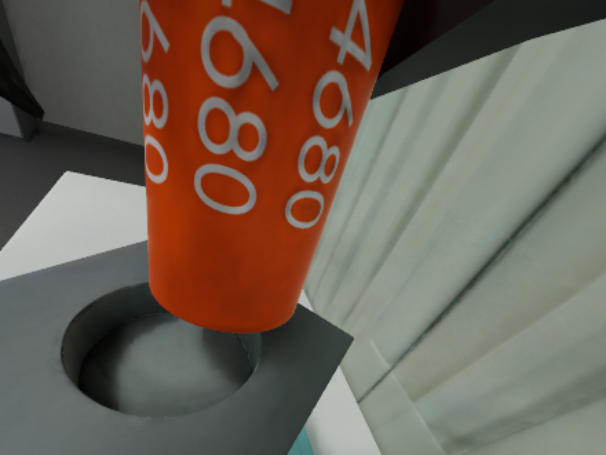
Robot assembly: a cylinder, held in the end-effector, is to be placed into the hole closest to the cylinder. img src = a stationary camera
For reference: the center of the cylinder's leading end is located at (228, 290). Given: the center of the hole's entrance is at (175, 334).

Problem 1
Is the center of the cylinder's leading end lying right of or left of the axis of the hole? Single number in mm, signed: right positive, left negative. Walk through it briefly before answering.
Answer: Leading end at (228, 290), hole at (175, 334)
Gap along the axis ≈ 7.2 mm
Pushed straight in, it lands at (225, 306)
Its miss has a component of 46.8 px right
Scale that way ≈ 3.28 px/mm
Offset = 46.8 / 3.28 = 14.3 mm
=> 14.3
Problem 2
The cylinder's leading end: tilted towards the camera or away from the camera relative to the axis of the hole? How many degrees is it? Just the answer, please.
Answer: Towards, 8°
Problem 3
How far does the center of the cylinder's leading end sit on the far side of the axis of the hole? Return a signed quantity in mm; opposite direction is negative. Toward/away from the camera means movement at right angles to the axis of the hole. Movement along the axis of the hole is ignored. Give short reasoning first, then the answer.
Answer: Leading end at (228, 290), hole at (175, 334)
Gap along the axis ≈ 7.2 mm
Pushed straight in, it lands at (225, 306)
Its miss has a component of 33.0 px away from the camera
Scale that way ≈ 2.17 px/mm
Offset = 33.0 / 2.17 = 15.2 mm
=> 15.2
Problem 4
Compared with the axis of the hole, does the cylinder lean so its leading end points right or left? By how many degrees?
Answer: 0°
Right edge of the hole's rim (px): (260, 341)
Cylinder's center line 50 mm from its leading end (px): (260, 94)
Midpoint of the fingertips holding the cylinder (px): (270, 43)
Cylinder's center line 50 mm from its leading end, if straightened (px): (262, 94)
